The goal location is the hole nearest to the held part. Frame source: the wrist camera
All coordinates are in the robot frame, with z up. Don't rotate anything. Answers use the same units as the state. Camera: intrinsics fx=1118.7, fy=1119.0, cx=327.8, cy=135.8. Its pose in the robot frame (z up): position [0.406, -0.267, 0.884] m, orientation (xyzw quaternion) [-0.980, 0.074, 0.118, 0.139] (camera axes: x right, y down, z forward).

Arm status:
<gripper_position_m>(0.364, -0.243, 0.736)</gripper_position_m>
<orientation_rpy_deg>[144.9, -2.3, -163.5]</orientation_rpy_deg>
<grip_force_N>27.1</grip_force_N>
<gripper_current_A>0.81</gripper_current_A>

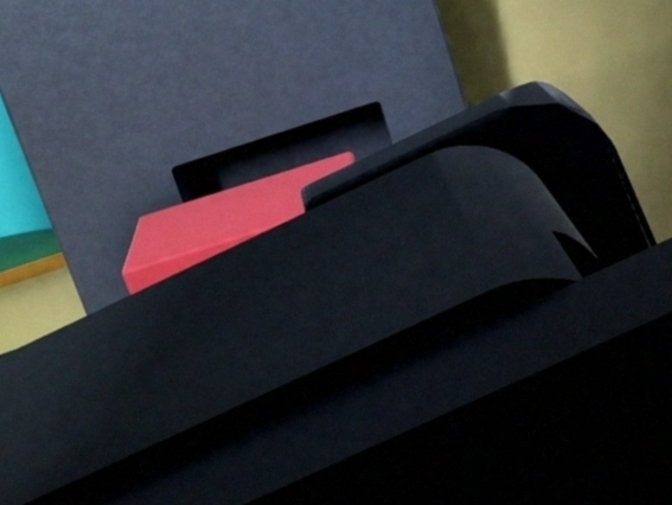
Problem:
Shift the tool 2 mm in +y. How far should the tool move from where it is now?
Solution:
(0.000, 0.002, 0.000)
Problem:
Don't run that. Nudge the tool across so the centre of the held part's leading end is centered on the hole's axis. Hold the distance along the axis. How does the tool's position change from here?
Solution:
(0.005, 0.004, 0.001)
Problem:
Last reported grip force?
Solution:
27.1 N
